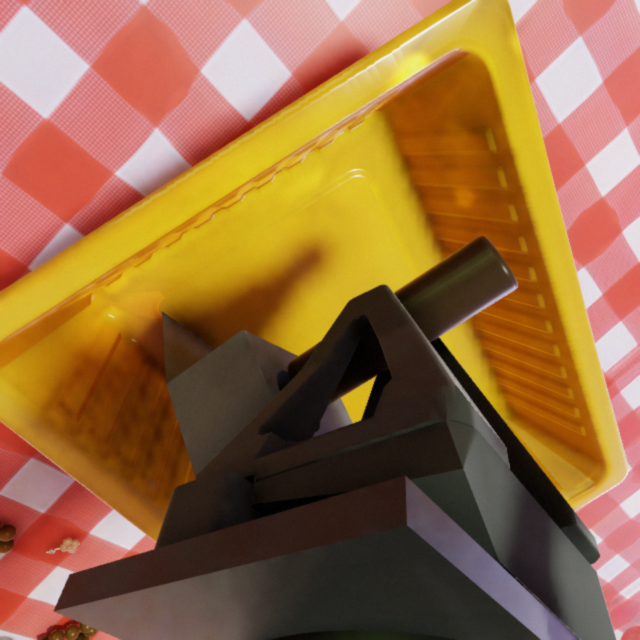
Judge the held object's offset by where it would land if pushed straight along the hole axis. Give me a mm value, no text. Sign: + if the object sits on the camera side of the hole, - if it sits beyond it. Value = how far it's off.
-2.1
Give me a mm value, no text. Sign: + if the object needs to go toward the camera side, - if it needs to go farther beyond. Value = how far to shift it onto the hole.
2.1
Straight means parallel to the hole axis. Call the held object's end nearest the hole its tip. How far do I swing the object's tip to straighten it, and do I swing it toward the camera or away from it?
2°, toward the camera
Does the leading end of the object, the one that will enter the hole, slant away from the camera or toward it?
away
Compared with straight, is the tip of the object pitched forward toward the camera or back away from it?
The tip is pitched back away from the camera.
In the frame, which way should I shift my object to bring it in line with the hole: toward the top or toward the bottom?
bottom
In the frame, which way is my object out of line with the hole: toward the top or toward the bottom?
top
